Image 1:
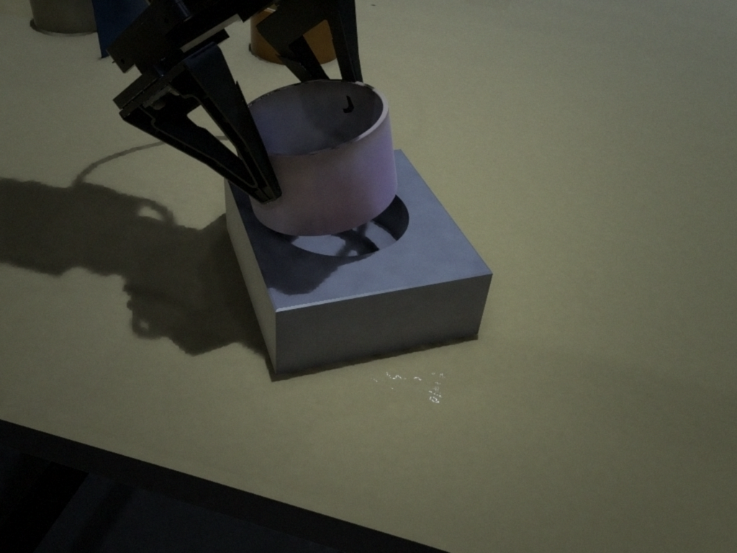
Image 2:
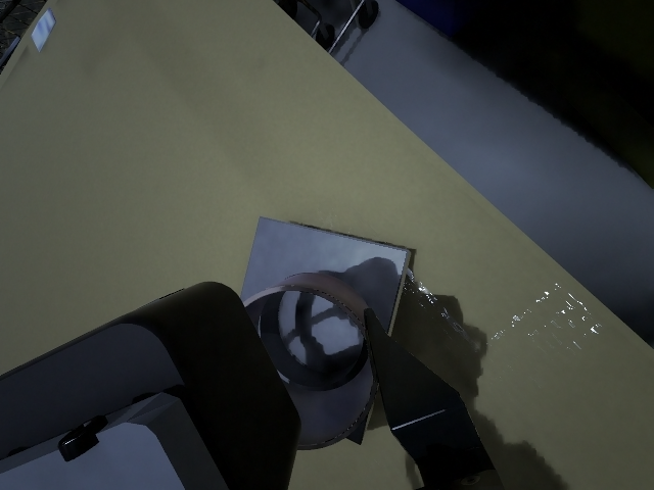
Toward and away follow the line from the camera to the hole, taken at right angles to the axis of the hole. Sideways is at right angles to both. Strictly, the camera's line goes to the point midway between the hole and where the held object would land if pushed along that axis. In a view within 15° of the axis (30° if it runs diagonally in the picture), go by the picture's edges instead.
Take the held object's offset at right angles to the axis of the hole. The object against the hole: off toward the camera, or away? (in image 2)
toward the camera
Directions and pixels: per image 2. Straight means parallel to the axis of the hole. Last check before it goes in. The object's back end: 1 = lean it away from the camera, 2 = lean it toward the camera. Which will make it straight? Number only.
1
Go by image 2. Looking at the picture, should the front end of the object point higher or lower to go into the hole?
lower
